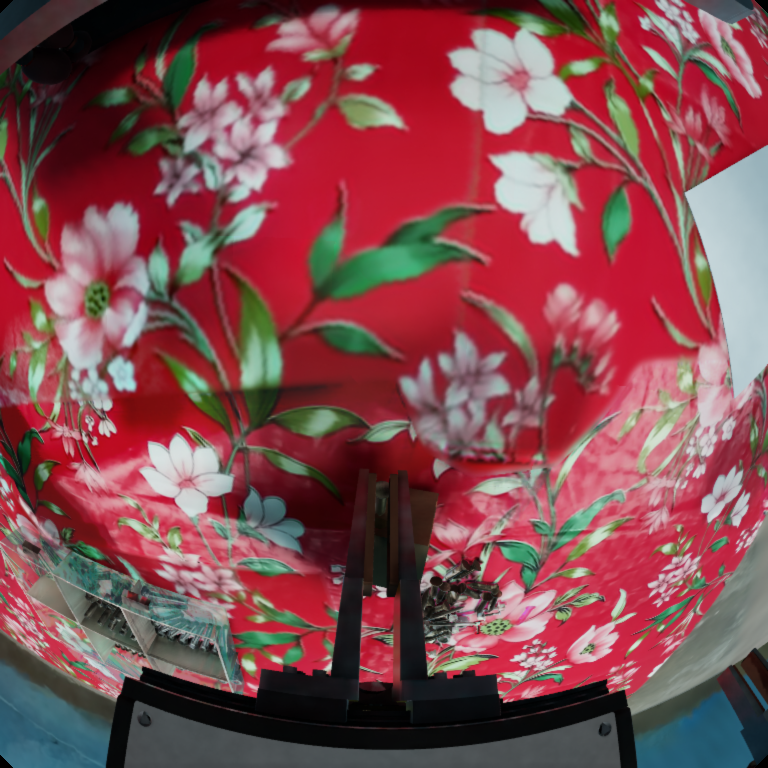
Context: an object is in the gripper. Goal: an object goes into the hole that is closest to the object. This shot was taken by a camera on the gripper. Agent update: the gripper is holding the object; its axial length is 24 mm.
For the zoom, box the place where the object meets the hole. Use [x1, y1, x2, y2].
[320, 430, 430, 540]
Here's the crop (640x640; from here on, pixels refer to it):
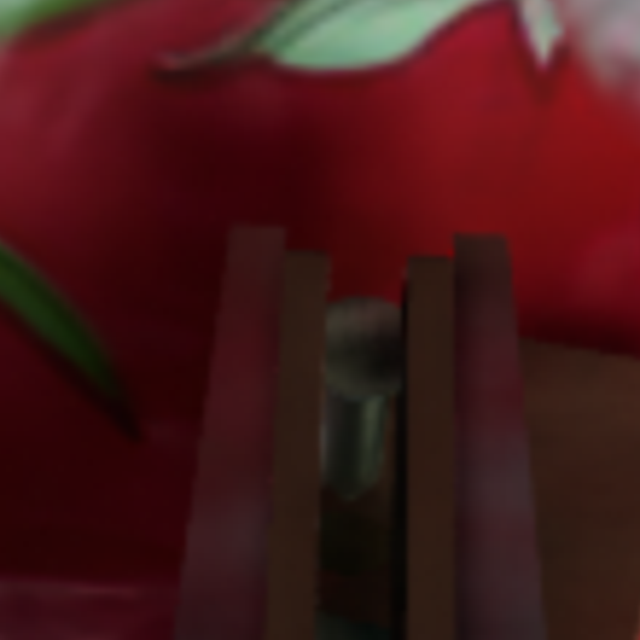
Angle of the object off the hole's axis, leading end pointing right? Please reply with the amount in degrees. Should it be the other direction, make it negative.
0
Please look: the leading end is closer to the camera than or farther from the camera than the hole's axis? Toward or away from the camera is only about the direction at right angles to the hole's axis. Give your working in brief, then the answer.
Leading end at [346, 499], hole at [344, 542]
Gap along the axis ≈ 0.5 mm
Pushed straight in, it lands at [346, 504]
Its miss has a component of 37.9 px farther from the camera
Scale that way ≈ 7.83 px/mm
Offset = 37.9 / 7.83 = 4.8 mm
So: farther
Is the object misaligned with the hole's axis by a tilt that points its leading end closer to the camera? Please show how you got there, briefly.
If it were straight, the object would be seen about 53° from end-on
It's seen about 26° from end-on
Its back end leans 53 - 26 = 27° closer to the camera, so its leading end points farther from the camera
So: no
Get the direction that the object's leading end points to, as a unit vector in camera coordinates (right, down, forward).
[-0.05, 0.73, 0.68]
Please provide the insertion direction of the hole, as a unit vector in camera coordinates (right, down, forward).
[-0.09, 0.95, 0.29]
